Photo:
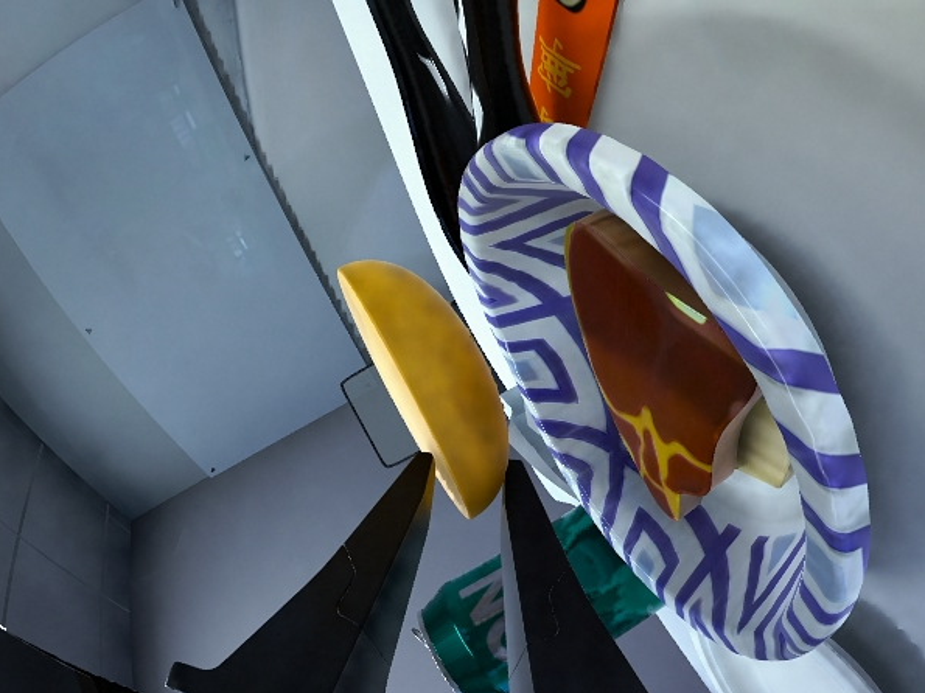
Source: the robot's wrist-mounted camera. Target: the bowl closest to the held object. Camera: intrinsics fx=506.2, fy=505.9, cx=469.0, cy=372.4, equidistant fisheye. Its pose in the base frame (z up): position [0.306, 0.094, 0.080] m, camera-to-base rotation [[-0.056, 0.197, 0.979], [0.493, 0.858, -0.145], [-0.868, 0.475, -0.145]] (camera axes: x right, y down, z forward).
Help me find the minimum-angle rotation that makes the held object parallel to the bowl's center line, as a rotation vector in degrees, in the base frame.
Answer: [0, 4, 0]

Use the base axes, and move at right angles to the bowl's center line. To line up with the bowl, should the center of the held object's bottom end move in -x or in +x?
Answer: -x

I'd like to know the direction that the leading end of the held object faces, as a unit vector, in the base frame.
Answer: [0.06, 0.00, -1.00]

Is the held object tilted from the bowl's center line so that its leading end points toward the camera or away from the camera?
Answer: away

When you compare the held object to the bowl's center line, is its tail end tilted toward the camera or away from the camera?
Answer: toward

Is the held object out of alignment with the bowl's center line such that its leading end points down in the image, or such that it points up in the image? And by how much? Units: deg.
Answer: 0°

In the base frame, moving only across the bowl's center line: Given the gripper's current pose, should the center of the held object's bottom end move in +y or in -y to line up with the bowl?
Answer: +y

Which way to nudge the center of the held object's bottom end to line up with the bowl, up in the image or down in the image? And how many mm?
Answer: down, 33 mm

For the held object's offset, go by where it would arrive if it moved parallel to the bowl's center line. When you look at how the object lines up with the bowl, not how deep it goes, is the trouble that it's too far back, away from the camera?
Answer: Yes

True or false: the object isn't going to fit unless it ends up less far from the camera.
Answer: True
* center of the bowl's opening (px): (607, 428)
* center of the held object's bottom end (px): (474, 359)
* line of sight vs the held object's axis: 77°
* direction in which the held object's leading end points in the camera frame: [0.86, -0.46, 0.21]
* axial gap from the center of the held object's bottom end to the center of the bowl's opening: 20 mm
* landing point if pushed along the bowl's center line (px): (537, 325)
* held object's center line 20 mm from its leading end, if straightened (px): (407, 395)
